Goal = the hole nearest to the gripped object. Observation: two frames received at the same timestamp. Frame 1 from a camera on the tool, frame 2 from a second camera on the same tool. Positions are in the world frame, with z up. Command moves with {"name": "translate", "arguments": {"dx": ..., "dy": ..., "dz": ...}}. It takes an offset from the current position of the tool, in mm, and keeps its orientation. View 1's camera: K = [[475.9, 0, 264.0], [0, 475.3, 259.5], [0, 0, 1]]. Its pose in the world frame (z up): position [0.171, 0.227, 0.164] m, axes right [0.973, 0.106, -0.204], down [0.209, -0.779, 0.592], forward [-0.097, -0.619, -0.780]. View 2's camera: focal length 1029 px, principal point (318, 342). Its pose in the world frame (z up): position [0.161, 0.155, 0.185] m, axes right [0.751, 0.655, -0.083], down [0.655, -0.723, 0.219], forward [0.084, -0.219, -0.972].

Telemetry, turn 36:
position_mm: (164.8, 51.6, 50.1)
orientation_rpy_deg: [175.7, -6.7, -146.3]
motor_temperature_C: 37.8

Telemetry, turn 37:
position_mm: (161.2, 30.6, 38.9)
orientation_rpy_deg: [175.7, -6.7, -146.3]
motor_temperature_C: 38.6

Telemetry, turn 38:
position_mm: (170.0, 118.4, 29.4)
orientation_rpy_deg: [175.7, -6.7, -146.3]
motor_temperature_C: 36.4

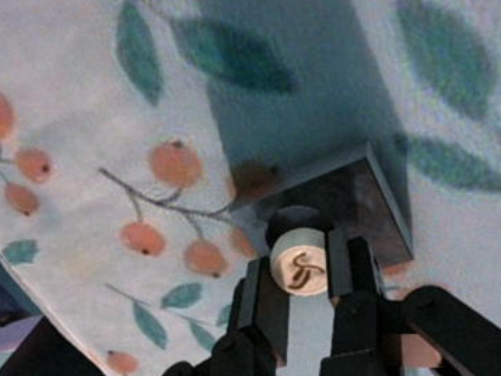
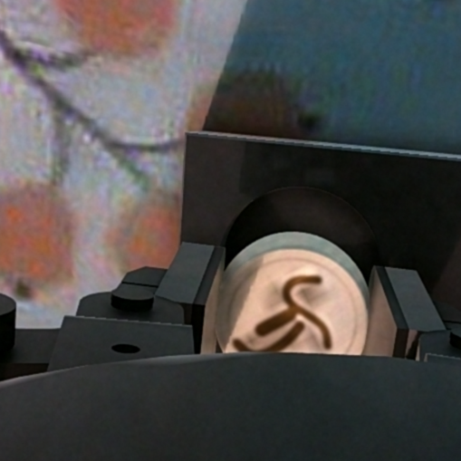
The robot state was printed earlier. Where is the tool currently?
(170.0, 118.4, 29.4)

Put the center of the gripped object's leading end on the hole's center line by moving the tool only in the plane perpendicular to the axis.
{"name": "translate", "arguments": {"dx": -2.8, "dy": 4.3, "dz": 0.0}}

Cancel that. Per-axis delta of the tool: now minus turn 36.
(5.2, 66.8, -20.7)
